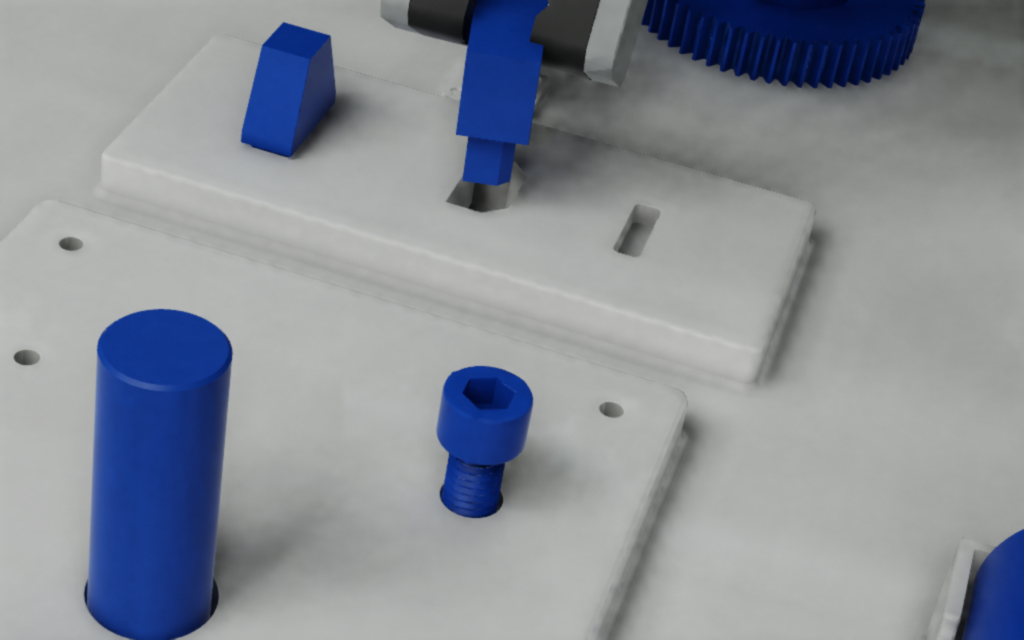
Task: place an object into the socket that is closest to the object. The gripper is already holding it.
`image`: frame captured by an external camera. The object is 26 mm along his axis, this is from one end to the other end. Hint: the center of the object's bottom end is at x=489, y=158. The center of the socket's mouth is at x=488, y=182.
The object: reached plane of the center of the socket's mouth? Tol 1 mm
No

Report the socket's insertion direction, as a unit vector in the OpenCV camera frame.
[-0.14, 0.80, 0.58]

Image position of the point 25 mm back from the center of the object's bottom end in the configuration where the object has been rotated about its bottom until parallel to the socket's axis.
x=510, y=30

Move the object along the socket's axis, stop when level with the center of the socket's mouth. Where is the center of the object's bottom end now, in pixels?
x=485, y=186

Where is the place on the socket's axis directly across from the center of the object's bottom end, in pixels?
x=493, y=154

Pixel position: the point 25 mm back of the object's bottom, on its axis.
x=507, y=31

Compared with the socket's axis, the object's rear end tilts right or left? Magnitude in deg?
Left, 1°

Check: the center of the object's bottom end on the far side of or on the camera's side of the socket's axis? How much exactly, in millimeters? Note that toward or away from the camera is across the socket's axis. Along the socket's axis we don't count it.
Camera's side, 1.5 mm

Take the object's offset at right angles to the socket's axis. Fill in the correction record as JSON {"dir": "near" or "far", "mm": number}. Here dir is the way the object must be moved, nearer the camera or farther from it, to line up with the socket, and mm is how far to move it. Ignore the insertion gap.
{"dir": "far", "mm": 1.5}

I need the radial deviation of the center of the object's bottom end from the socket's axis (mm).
1.5 mm
